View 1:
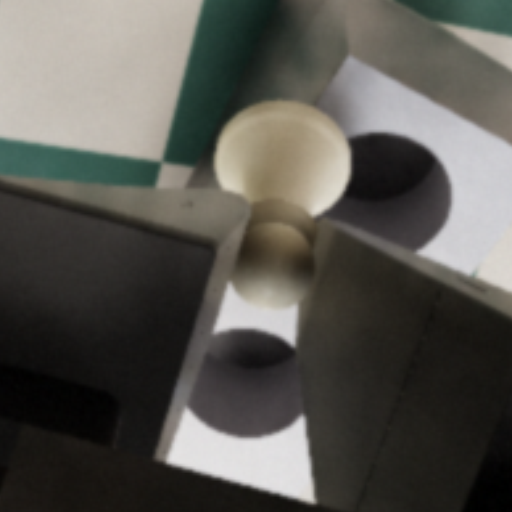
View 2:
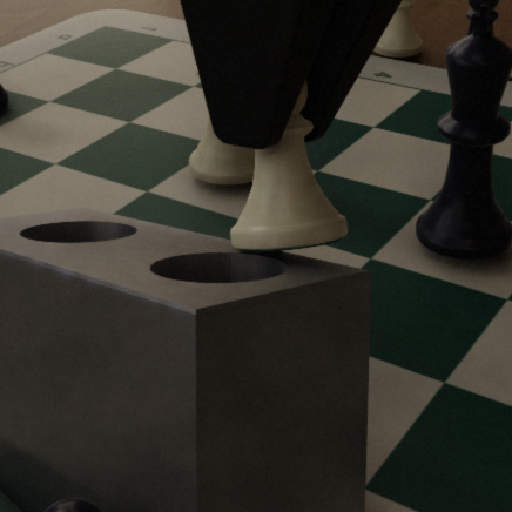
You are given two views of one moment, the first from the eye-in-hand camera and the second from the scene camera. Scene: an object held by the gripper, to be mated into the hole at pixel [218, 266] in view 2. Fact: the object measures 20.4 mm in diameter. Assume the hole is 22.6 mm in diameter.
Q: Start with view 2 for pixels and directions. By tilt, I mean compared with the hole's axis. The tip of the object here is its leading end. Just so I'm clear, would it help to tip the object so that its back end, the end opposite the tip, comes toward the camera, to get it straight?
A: Yes
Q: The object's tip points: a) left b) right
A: b
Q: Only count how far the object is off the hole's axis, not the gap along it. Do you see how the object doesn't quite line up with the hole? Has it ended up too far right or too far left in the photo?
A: It's ended up too far right.
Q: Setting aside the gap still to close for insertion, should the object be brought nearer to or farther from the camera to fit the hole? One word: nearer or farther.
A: nearer
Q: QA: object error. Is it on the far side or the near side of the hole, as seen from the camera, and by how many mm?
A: Far side, 12 mm
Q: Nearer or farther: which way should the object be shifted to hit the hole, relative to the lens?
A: Nearer
